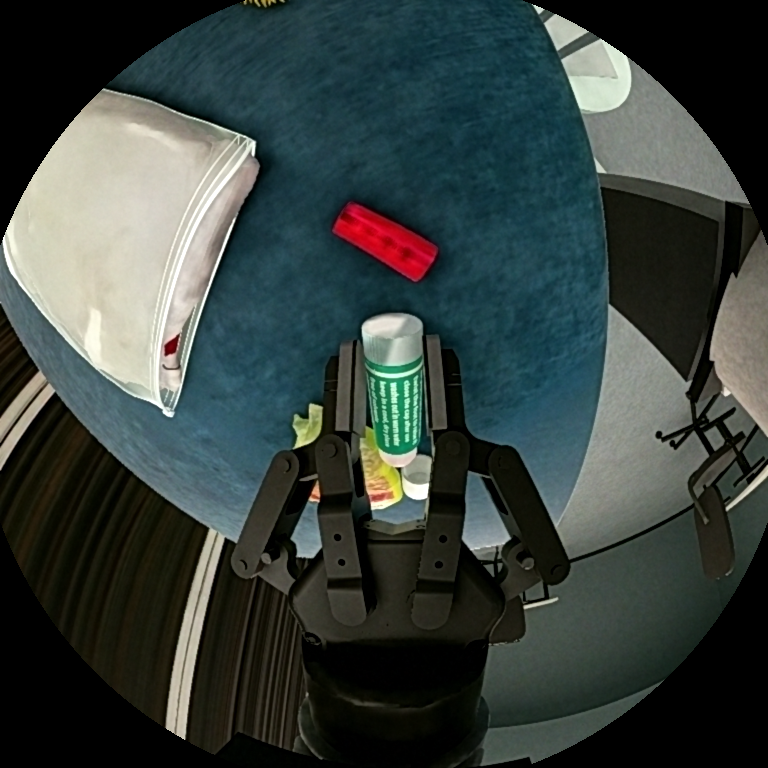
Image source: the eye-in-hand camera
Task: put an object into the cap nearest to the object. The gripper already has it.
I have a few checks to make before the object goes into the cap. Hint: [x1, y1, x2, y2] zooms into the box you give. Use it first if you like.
[300, 340, 500, 540]
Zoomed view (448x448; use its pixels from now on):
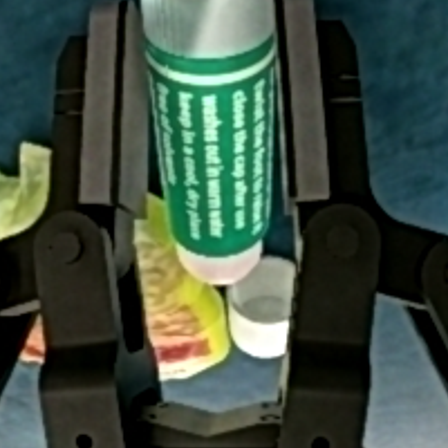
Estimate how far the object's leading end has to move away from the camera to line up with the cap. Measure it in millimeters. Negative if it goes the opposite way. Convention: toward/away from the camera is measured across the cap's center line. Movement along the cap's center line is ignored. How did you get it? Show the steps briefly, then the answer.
Leading end at (220, 257), cap at (268, 289)
Gap along the axis ≈ 29.9 mm
Pushed straight in, it lands at (222, 312)
Its miss has a component of 23.2 px toward the camera
Scale that way ≈ 2.68 px/mm
Offset = 23.2 / 2.68 = 8.7 mm
Final answer: +8.7
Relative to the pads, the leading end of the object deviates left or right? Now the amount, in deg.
left, 3 deg
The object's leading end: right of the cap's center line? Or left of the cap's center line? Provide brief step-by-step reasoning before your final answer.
Leading end at (220, 257), cap at (268, 289)
Gap along the axis ≈ 29.9 mm
Pushed straight in, it lands at (222, 312)
Its miss has a component of 45.2 px left
Scale that way ≈ 3.19 px/mm
Offset = 45.2 / 3.19 = 14.2 mm
Final answer: left
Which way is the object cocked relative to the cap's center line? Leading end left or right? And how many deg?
0 deg
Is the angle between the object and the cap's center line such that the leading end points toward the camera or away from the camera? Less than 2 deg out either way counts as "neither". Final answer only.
toward
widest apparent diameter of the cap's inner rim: 71 px
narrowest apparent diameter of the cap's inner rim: 59 px
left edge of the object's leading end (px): (185, 257)
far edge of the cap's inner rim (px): (267, 259)
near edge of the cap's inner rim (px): (268, 320)
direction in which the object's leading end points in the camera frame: [0.06, 0.80, 0.60]
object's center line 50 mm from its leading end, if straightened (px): (212, 123)
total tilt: 3 deg
